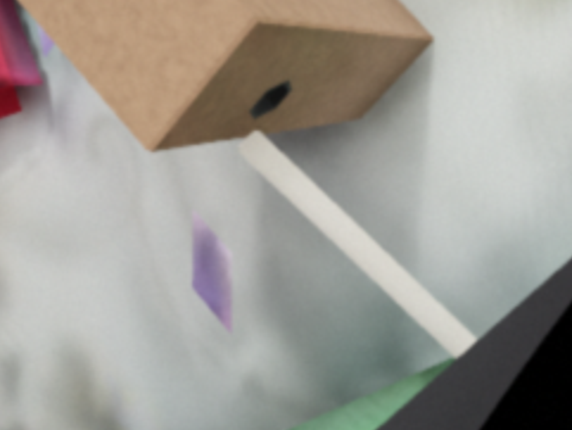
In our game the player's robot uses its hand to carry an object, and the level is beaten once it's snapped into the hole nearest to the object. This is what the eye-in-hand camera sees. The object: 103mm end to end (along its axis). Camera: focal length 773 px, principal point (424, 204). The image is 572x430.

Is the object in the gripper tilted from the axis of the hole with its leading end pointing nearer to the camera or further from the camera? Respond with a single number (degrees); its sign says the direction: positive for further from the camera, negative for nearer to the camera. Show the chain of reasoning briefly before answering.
If it were straight, the object would be seen about 72° from end-on
It's seen about 82° from end-on
Its rear end leans 82 - 72 = 10° further from the camera, so its leading end points nearer to the camera
Answer: -10
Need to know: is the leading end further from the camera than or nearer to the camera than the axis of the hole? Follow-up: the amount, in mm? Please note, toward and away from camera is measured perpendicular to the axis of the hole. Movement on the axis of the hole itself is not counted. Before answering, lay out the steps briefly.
Leading end at (246, 139), hole at (271, 100)
Gap along the axis ≈ 1.7 mm
Pushed straight in, it lands at (238, 129)
Its miss has a component of 1.5 px further from the camera
Scale that way ≈ 2.56 px/mm
Offset = 1.5 / 2.56 = 0.6 mm
Answer: 0.6 mm further
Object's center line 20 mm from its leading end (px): (358, 246)
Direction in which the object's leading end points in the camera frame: [-0.72, -0.69, -0.08]
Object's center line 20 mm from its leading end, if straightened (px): (348, 255)
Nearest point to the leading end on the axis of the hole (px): (279, 109)
